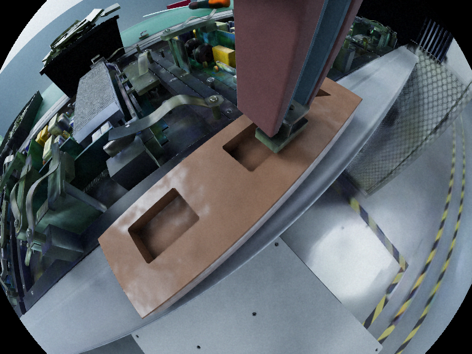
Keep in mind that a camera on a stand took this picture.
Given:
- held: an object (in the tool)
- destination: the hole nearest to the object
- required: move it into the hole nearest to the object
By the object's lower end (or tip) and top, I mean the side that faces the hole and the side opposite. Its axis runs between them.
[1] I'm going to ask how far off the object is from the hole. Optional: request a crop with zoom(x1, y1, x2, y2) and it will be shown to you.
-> zoom(190, 50, 350, 210)
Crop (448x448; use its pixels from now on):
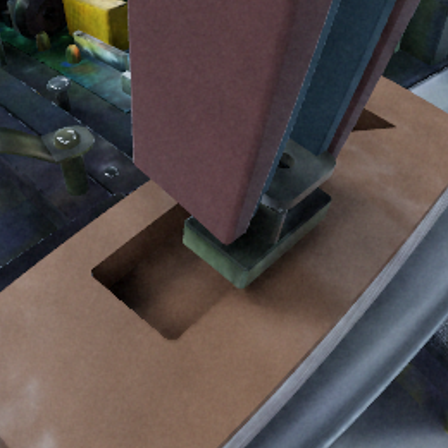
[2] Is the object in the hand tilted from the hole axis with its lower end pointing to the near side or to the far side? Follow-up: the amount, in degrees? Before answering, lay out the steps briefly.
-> If it were straight, the object would be seen about 42° from end-on
It's seen about 42° from end-on
Its top leans 42 - 42 = 0°
Final answer: 0°
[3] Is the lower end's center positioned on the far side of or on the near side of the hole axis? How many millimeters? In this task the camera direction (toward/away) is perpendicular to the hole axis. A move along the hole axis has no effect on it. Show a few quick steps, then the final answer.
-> Lower end at (257, 227), hole at (192, 252)
Gap along the axis ≈ 2.4 mm
Pushed straight in, it lands at (255, 236)
Its miss has a component of 23.2 px to the far side
Scale that way ≈ 4.57 px/mm
Offset = 23.2 / 4.57 = 5.1 mm
Final answer: 5.1 mm to the far side
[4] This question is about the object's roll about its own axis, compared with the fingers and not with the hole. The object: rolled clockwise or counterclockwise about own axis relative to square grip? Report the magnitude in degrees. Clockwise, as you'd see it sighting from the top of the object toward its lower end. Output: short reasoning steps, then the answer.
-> Across its lower end, its midline runs from (228, 205) to (287, 250)
Square in the fingers, that would run from (229, 205) to (286, 251)
So it's rolled about 1° counterclockwise
Final answer: 1° counterclockwise
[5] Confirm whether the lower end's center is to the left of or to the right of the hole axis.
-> Right
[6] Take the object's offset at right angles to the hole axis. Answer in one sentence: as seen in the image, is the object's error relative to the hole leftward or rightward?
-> Its error is rightward.
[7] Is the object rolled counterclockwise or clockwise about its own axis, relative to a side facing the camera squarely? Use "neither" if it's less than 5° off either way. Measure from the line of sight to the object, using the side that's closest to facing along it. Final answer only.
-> Clockwise
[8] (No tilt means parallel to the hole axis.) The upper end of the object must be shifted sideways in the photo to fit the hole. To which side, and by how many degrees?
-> Left, 3°
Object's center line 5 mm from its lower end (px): (262, 207)
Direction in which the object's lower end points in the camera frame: [0.04, 0.43, 0.90]
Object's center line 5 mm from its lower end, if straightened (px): (261, 206)
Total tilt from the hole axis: 3°
